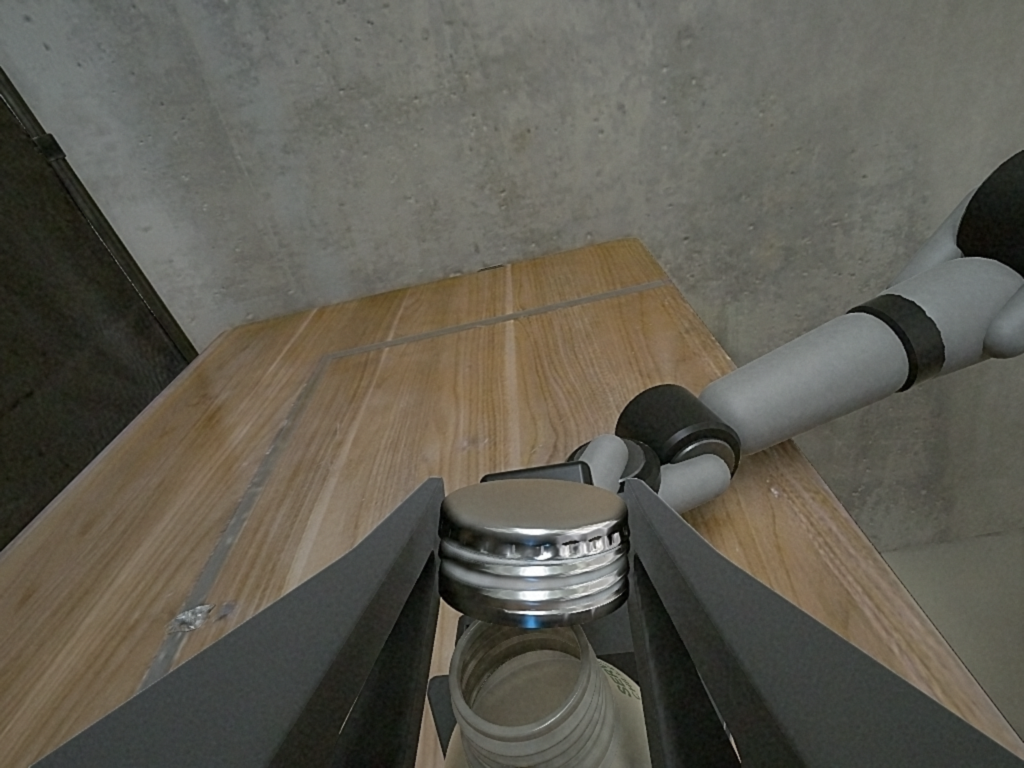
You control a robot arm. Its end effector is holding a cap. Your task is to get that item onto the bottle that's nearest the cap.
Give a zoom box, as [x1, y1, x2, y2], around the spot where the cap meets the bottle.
[350, 398, 720, 768]
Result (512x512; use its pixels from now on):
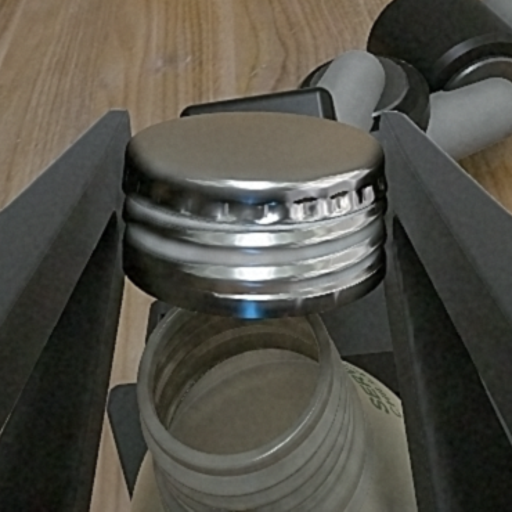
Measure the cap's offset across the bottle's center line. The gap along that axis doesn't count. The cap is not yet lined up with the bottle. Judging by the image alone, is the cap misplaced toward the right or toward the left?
Toward the right
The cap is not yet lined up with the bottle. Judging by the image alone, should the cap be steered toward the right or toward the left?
Toward the left
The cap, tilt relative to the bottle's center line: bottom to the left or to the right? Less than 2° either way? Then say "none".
Left
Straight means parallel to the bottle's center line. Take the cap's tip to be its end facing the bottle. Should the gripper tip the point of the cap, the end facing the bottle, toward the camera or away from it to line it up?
Away from it
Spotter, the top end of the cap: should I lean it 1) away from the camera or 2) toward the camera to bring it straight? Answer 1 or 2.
2
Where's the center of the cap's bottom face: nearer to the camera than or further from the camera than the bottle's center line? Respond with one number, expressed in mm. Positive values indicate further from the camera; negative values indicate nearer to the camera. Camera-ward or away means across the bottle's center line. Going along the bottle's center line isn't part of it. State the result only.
-3
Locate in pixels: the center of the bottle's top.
(232, 361)
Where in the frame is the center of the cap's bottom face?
(253, 253)
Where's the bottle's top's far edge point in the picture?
(208, 282)
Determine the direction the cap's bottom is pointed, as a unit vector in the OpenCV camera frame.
[0.00, 1.00, 0.06]
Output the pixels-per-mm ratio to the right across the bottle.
6.1
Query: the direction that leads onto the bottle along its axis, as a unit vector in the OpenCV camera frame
[0.22, 0.84, 0.50]
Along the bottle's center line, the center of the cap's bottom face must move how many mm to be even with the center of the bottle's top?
26 mm
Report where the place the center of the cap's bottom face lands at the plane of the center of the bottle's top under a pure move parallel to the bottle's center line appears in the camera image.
(285, 358)
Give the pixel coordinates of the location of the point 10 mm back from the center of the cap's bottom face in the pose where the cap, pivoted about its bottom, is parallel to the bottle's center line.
(238, 206)
